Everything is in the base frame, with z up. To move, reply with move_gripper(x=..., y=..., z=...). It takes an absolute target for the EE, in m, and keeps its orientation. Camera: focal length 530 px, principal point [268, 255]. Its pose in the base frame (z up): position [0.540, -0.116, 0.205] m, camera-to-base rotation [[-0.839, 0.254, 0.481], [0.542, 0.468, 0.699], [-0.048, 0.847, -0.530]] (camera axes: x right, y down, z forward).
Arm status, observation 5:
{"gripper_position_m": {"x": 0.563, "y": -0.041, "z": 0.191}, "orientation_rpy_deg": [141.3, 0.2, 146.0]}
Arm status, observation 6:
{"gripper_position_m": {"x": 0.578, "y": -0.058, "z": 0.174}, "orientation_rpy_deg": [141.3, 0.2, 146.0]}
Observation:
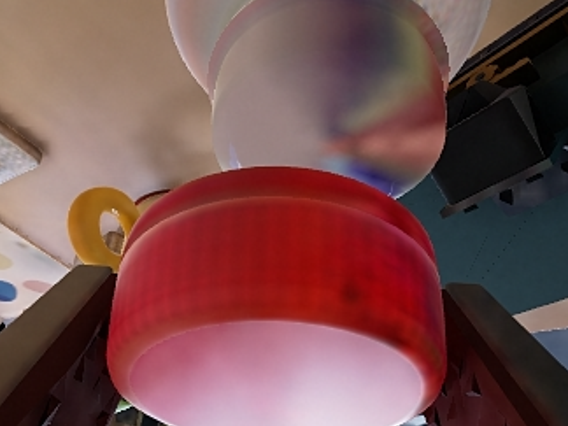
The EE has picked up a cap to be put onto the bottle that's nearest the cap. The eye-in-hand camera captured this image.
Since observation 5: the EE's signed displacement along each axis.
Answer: {"x": 0.015, "y": -0.017, "z": -0.017}
